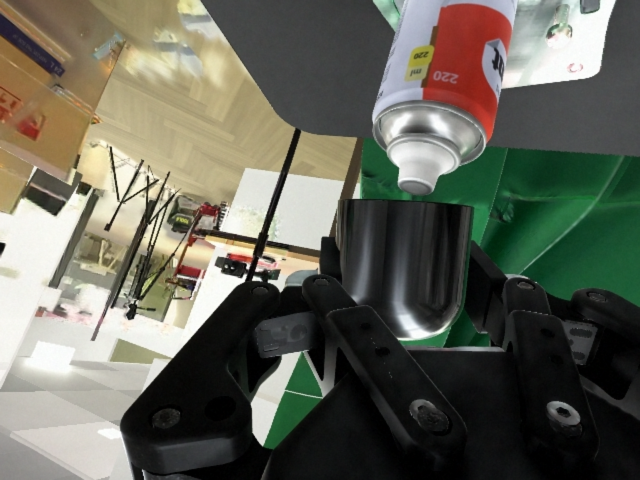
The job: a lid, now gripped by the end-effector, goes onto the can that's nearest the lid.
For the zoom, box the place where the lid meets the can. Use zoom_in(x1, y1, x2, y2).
zoom_in(270, 70, 520, 320)
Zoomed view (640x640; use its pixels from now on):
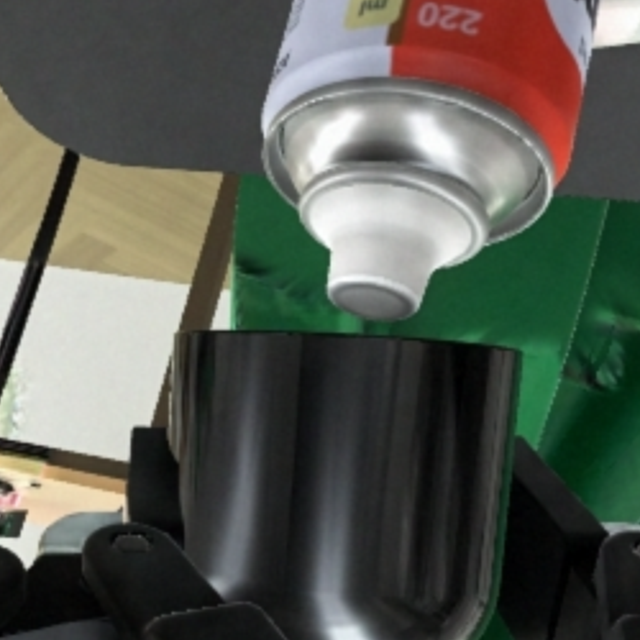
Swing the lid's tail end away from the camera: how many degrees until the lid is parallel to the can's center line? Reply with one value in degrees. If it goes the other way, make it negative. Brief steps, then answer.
If it were straight, the lid would be seen about 68° from end-on
It's seen about 87° from end-on
Its tail end leans 87 - 68 = 19° farther from the camera, so its leading end points closer to the camera
Answer: -19
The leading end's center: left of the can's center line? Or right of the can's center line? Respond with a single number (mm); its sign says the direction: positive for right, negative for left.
-3.0
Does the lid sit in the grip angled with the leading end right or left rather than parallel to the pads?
Right
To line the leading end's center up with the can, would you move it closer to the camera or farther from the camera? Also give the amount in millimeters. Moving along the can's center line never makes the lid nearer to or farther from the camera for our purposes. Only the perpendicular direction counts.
9.2 mm farther
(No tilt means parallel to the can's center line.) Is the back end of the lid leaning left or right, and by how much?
Right, 9°
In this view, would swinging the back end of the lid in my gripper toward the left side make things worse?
No
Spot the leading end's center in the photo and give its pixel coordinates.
(342, 343)
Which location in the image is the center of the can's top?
(371, 303)
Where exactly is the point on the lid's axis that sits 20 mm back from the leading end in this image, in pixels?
(333, 469)
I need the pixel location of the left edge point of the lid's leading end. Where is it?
(175, 334)
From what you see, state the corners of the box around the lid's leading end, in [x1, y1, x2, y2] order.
[173, 329, 523, 355]
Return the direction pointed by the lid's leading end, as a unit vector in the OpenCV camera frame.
[0.06, -1.00, -0.05]
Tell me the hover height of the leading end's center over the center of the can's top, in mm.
12.0
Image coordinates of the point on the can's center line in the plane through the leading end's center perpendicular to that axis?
(355, 367)
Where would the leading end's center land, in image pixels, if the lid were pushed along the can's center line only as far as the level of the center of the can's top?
(358, 275)
